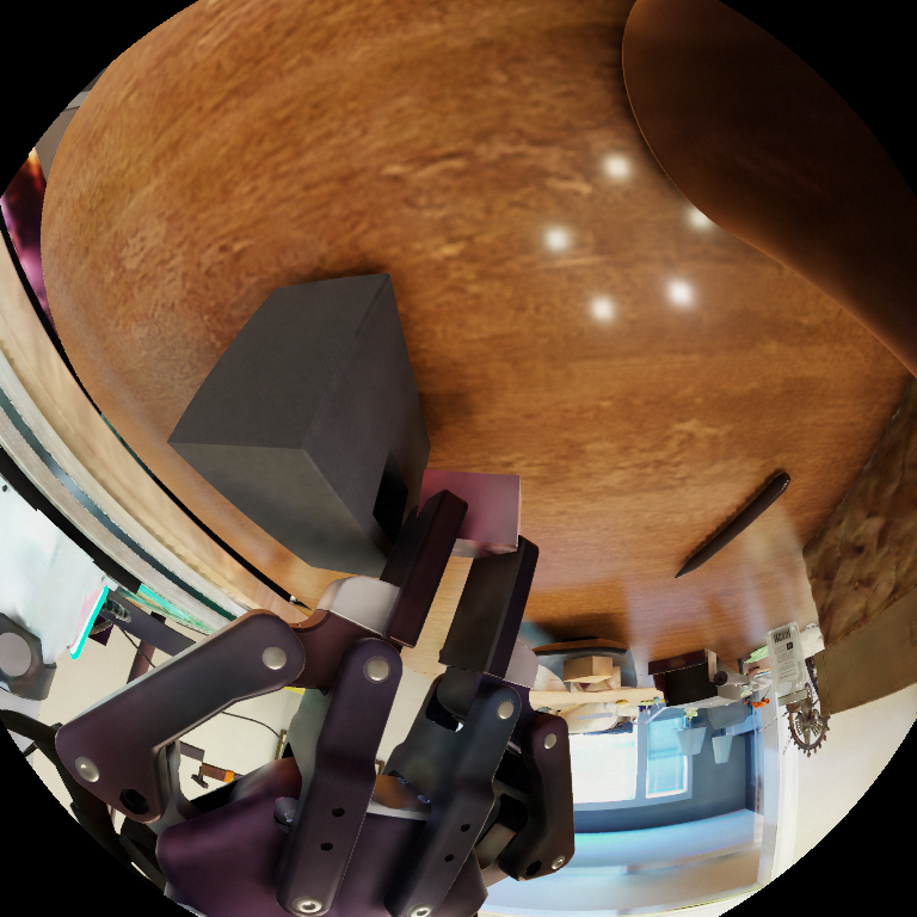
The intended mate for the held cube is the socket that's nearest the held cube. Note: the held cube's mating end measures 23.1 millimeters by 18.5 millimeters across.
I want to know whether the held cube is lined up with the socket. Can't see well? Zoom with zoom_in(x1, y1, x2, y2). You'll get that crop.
zoom_in(300, 350, 550, 600)
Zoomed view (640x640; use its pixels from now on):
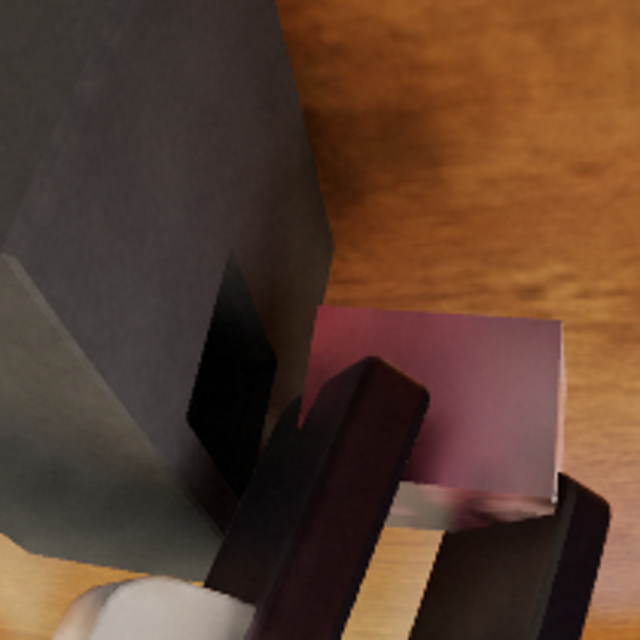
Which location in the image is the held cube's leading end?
(326, 421)
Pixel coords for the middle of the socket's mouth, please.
(238, 386)
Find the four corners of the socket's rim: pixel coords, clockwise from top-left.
(230, 246), (277, 361), (246, 510), (185, 419)
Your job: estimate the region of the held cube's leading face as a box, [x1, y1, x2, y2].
[291, 305, 354, 521]
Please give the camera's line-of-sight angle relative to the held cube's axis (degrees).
76.7
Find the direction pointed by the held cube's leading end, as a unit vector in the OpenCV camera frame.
[-0.99, -0.04, 0.16]
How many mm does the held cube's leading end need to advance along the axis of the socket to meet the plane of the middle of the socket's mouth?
8.3 mm
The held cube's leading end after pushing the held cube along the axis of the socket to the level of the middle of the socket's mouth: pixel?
(256, 415)
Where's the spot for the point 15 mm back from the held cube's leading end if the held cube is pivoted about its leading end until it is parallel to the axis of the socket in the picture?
(459, 431)
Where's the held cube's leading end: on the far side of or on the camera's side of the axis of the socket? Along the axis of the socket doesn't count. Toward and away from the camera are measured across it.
Far side
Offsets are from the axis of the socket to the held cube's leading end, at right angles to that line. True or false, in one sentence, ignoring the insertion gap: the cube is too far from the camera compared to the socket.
True, it is too far from the camera.
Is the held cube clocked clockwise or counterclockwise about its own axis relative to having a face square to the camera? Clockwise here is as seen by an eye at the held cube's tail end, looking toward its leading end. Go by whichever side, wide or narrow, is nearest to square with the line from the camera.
Clockwise
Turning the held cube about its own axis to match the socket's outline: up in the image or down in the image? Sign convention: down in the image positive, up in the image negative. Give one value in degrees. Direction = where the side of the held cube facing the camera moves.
-5.9
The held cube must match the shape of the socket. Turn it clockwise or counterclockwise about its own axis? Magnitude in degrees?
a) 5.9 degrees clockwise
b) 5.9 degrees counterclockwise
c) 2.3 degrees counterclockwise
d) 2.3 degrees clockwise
a
